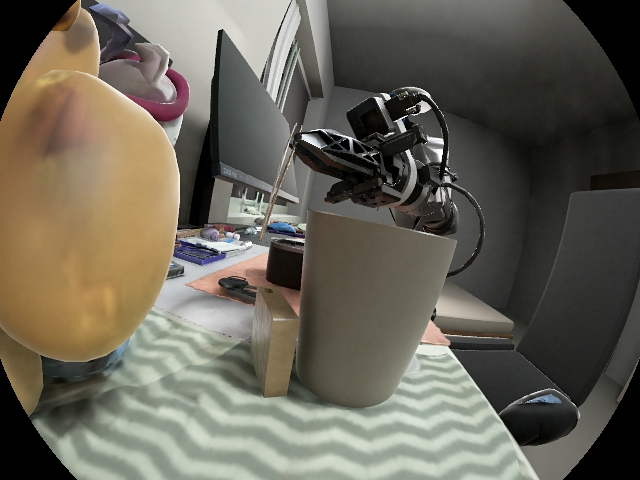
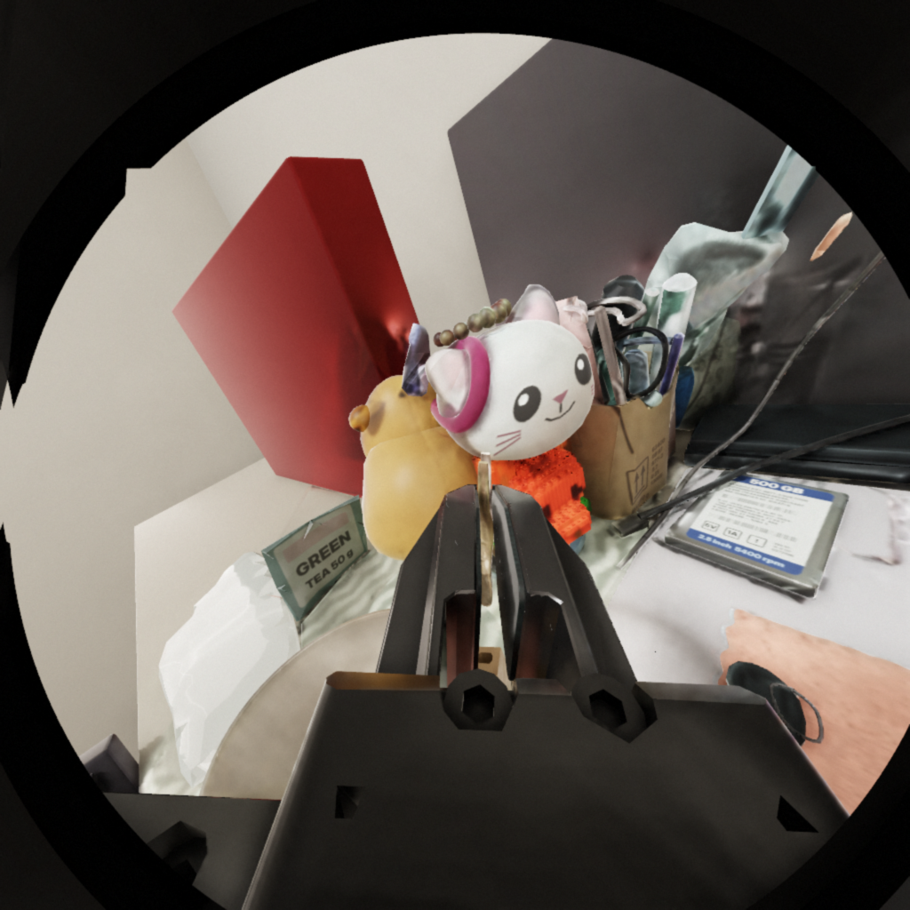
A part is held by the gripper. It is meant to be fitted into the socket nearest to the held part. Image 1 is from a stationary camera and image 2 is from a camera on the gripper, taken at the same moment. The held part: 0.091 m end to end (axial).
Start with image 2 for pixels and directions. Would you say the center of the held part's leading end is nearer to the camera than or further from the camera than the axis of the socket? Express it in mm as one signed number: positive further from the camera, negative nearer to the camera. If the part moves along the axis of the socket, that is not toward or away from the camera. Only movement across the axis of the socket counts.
3

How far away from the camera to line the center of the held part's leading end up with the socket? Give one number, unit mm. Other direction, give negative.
-3

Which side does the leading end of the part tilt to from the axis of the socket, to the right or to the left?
left

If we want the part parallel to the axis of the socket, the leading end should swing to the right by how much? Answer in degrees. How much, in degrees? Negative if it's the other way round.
9

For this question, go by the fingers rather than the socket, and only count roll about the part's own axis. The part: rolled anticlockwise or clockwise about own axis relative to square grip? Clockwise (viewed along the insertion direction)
clockwise

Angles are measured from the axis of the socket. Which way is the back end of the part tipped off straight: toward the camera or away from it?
The back end is tipped toward the camera.

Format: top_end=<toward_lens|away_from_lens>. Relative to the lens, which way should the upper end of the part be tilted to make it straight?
top_end=away_from_lens

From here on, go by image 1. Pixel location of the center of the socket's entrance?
x=268, y=290

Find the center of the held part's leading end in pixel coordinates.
x=260, y=240

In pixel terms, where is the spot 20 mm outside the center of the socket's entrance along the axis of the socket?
x=273, y=259

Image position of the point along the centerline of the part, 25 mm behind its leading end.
x=271, y=203

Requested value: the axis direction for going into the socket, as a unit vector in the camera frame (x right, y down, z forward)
[-0.19, 0.98, 0.11]

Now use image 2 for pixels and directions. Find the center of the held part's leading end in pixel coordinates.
x=485, y=604

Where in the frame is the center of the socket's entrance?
x=485, y=657

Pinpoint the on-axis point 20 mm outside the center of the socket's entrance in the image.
x=473, y=632

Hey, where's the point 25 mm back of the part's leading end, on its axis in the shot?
x=485, y=576

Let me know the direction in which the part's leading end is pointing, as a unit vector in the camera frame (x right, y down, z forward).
[0.06, 0.76, 0.65]

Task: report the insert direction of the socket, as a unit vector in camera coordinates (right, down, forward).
[0.31, 0.85, 0.42]

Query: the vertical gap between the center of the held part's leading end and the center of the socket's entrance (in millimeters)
29

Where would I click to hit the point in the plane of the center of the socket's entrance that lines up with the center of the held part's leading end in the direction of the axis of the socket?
x=501, y=642

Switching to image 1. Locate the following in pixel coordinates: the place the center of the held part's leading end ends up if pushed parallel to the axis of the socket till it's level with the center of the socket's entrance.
x=253, y=285
